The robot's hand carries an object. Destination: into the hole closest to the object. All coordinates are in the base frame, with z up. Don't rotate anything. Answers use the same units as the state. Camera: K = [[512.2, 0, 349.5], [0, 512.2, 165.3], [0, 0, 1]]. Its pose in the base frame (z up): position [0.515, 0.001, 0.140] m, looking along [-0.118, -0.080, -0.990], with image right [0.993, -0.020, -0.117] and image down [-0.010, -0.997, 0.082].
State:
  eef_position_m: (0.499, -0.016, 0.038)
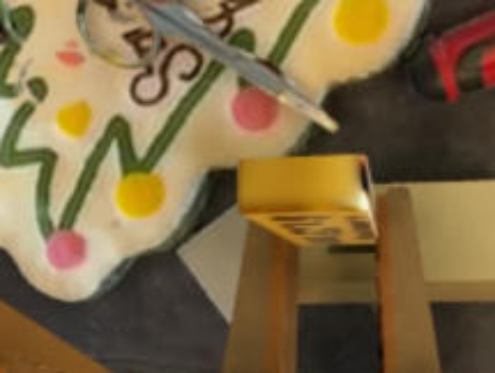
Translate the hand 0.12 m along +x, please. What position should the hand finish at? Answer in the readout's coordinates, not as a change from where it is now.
(0.619, -0.016, 0.038)
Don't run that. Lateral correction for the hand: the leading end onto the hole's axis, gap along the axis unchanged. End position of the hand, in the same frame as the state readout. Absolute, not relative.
(0.504, -0.014, 0.037)
